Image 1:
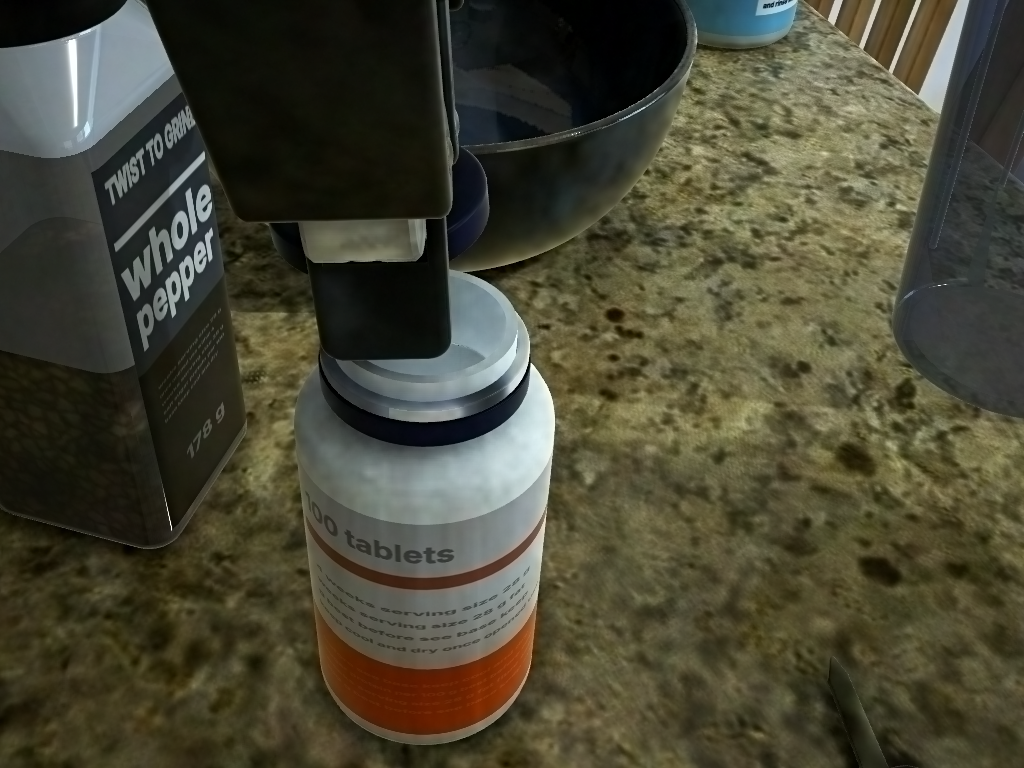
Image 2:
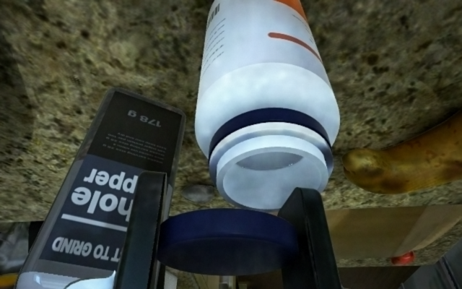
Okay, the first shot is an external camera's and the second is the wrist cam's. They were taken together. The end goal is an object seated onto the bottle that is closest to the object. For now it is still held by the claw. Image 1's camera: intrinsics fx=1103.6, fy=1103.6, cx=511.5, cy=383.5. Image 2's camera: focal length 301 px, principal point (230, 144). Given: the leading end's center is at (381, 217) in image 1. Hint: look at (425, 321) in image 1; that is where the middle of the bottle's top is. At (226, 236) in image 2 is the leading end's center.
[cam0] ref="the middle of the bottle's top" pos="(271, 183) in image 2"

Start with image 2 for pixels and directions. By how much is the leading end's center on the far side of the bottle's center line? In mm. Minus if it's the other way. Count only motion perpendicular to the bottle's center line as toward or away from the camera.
4.9

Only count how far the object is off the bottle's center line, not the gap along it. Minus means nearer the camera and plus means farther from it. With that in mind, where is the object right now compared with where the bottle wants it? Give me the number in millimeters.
+4.9 mm

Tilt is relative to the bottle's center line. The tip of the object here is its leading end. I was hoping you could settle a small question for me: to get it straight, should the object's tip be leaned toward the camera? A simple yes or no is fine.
No

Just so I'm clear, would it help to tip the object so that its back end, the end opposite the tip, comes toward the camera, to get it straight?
Yes
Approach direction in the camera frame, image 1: [-0.05, 0.75, 0.66]
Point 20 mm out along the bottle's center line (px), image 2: (278, 249)
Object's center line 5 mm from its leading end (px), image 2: (226, 254)
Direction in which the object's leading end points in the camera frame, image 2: [0.00, -0.81, 0.59]
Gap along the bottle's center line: 13.8 mm
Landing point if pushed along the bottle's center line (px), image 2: (227, 194)
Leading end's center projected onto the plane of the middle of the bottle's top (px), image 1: (383, 280)

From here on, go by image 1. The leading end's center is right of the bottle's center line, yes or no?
No

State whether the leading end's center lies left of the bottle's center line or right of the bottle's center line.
Left

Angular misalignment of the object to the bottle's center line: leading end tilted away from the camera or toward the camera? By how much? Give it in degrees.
1° away

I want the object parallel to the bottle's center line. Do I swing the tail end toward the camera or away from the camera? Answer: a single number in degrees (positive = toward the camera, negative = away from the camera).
-1
